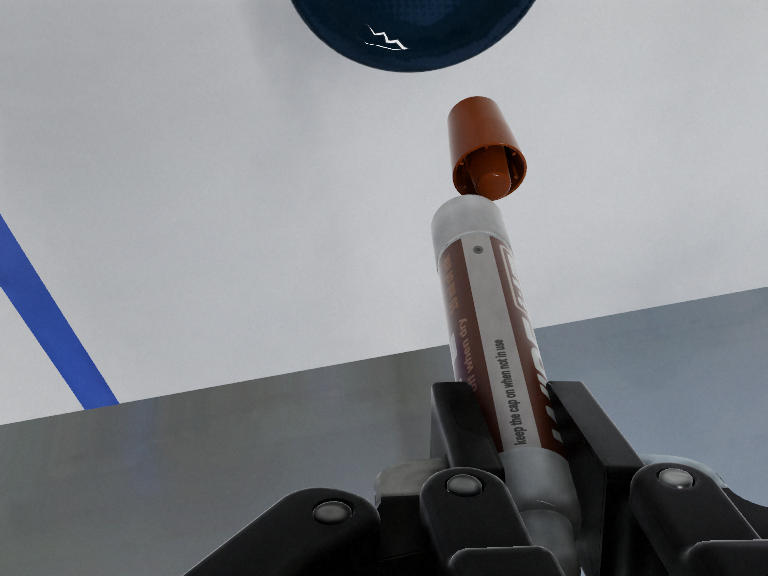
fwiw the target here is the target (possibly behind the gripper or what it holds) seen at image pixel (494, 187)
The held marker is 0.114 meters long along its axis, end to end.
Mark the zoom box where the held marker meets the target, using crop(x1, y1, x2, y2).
crop(310, 140, 520, 350)
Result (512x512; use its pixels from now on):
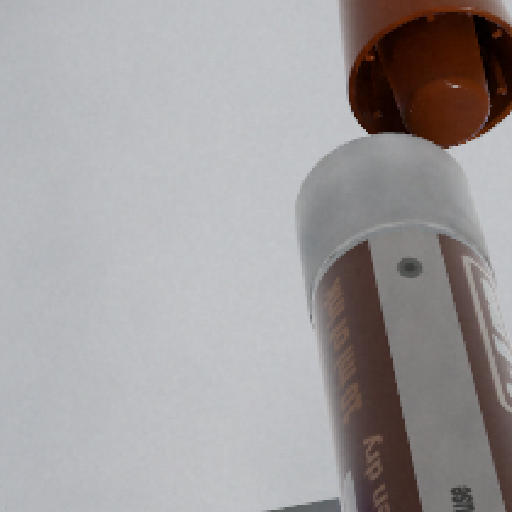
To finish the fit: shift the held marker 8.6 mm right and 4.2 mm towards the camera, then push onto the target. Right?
No. Swing the held marker's tail end 10° away from the camera, pivoting on its leading end. Then make that move, and push it straight on.
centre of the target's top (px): (448, 116)
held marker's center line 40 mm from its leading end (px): (437, 462)
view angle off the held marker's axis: 34°
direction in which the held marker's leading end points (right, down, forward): [-0.04, -0.60, 0.80]
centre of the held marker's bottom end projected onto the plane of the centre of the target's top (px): (373, 169)
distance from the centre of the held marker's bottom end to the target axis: 9.6 mm
